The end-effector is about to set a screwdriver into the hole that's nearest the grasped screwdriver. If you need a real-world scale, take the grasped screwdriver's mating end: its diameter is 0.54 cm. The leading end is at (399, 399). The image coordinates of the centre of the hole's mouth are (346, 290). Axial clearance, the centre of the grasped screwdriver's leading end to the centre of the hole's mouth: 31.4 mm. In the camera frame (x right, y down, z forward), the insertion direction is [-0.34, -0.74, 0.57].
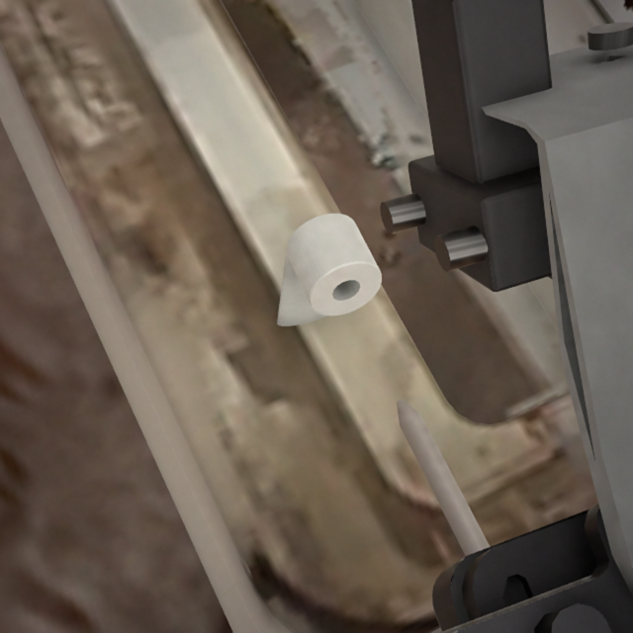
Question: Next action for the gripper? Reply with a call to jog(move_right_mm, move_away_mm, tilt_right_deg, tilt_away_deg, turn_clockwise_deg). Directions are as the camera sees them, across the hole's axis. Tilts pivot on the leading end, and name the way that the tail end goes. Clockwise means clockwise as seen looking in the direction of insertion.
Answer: jog(0.1, -3.5, -1, -1, 0)
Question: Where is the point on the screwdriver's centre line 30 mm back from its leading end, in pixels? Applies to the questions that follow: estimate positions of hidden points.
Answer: (457, 511)
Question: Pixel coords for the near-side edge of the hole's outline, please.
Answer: (342, 282)
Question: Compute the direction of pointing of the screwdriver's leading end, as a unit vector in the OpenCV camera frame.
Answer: [-0.36, -0.75, 0.55]
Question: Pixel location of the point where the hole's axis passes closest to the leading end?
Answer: (396, 392)
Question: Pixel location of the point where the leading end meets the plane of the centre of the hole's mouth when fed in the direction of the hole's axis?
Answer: (349, 298)
